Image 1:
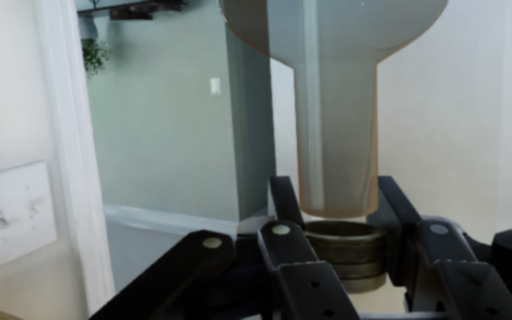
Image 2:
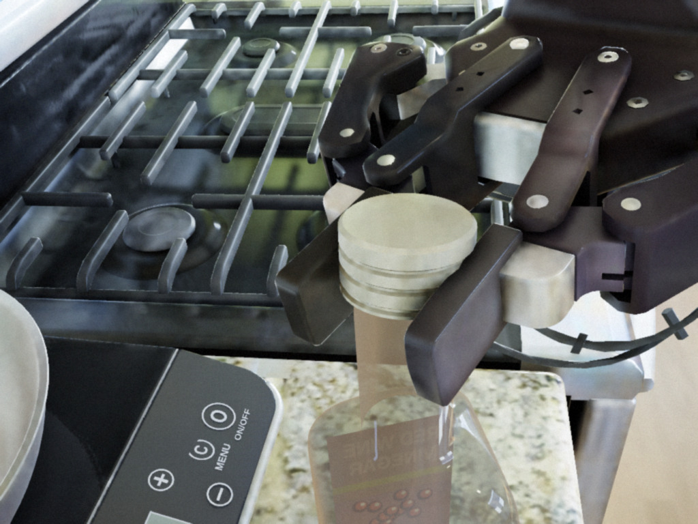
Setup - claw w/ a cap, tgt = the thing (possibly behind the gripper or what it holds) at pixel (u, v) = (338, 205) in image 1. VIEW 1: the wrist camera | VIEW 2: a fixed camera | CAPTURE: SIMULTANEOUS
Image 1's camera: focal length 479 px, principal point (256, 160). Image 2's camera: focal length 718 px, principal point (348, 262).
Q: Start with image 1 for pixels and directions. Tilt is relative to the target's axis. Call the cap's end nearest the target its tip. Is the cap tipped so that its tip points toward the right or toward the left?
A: Its tip points toward the right.
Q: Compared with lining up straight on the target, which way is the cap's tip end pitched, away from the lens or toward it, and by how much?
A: Away from the lens, 9.1°
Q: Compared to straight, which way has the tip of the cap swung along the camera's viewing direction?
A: Away from the camera
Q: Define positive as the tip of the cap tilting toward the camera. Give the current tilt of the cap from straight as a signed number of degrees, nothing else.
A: -9.1
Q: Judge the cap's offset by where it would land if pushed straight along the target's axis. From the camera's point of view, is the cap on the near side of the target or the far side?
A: The near side.
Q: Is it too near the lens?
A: Yes
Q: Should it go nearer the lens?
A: No
